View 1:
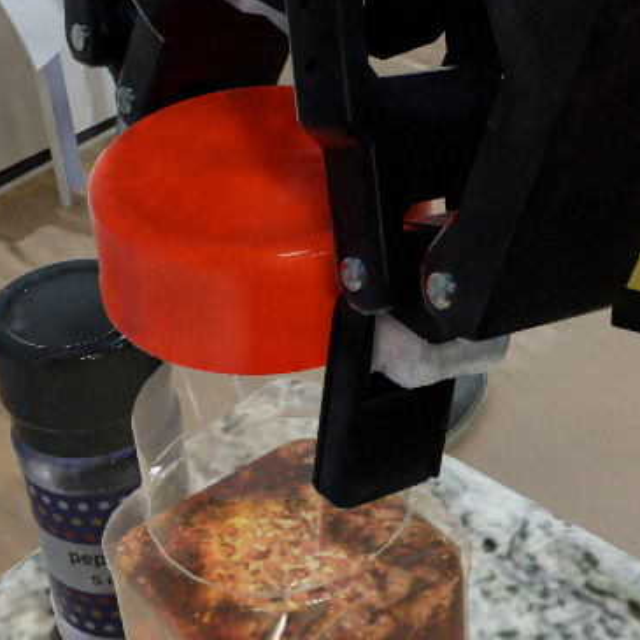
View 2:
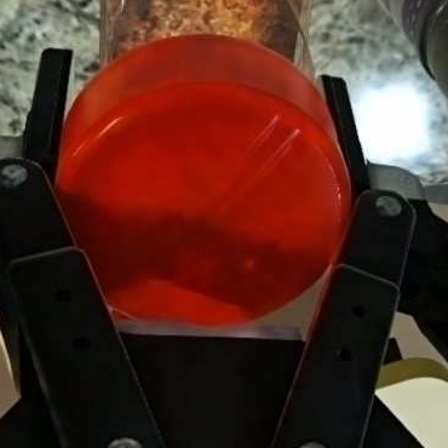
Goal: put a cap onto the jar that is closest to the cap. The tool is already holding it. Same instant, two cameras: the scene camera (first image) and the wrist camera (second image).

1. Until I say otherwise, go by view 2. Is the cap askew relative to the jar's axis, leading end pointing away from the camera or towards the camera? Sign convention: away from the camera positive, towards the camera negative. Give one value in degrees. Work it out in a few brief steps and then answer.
If it were straight, the cap would be seen about 30° from end-on
It's seen about 32° from end-on
Its back end leans 32 - 30 = 2° away from the camera, so its leading end points towards the camera
=> -2
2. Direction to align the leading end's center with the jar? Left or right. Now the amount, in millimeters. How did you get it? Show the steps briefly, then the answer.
Leading end at (200, 160), jar at (212, 92)
Gap along the axis ≈ 31.7 mm
Pushed straight on, it lands at (195, 94)
Its miss has a component of 17.1 px left
Scale that way ≈ 4.16 px/mm
Offset = 17.1 / 4.16 = 4.1 mm
=> right, 4.1 mm
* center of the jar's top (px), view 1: (269, 403)
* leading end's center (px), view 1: (270, 272)
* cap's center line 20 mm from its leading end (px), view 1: (260, 170)
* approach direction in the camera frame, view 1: [0.07, 0.82, 0.57]
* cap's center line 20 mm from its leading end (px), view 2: (205, 216)
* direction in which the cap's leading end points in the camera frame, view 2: [-0.13, -0.53, 0.84]
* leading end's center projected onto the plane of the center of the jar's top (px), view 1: (285, 412)
